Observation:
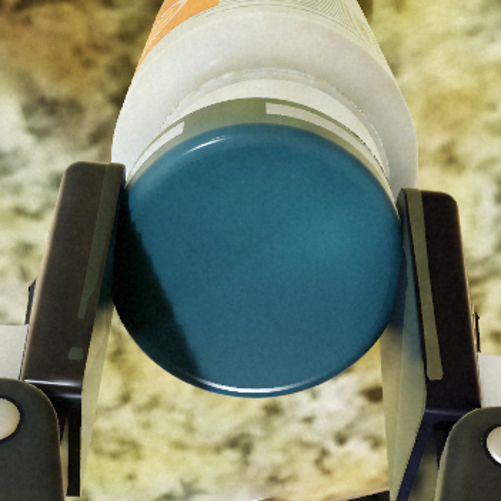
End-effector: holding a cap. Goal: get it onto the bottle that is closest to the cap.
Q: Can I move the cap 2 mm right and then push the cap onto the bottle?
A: Yes. It's already straight, so go ahead.
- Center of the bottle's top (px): (268, 223)
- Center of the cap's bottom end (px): (256, 228)
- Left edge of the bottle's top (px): (139, 228)
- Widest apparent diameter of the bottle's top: 255 px
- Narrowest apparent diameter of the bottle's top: 234 px
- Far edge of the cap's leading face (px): (261, 351)
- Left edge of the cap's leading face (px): (117, 234)
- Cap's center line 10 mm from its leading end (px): (257, 258)
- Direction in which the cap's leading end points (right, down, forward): [-0.06, -0.31, 0.95]
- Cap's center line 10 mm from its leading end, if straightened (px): (257, 258)
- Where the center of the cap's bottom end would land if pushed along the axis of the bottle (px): (256, 221)
